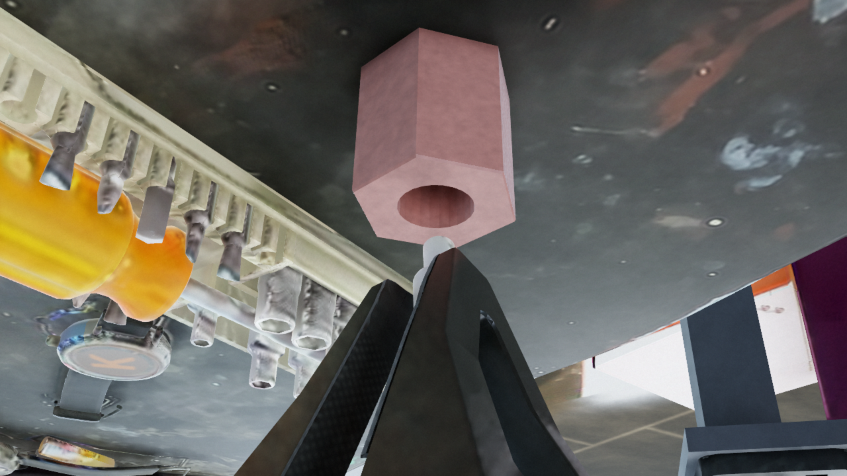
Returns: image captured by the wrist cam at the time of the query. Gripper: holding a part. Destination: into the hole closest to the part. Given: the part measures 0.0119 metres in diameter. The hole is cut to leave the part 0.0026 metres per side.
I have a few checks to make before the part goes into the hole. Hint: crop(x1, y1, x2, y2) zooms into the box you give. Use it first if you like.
crop(360, 160, 540, 340)
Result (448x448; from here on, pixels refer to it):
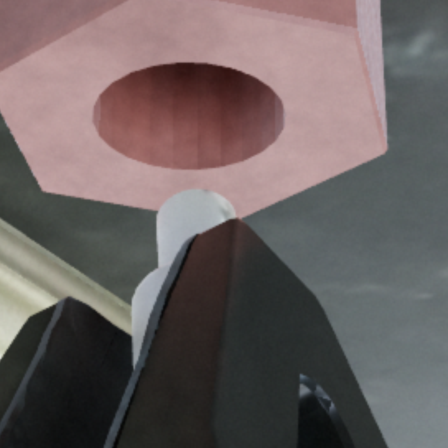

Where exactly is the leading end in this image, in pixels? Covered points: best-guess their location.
[196, 216]

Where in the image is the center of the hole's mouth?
[189, 118]

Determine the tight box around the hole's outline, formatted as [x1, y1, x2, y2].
[92, 62, 286, 169]

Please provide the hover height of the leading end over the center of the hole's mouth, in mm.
8.0 mm

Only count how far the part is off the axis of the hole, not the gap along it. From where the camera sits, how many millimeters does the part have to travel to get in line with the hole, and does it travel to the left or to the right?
0.7 mm, to the left

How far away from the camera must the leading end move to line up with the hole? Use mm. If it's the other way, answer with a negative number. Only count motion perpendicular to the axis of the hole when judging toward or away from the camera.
-3.6

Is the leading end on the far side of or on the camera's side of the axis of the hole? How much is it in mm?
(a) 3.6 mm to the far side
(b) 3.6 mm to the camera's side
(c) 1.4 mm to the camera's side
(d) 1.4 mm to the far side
a

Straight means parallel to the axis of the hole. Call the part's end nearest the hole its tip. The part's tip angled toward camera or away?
away

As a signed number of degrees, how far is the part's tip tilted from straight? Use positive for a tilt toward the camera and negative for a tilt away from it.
-17°
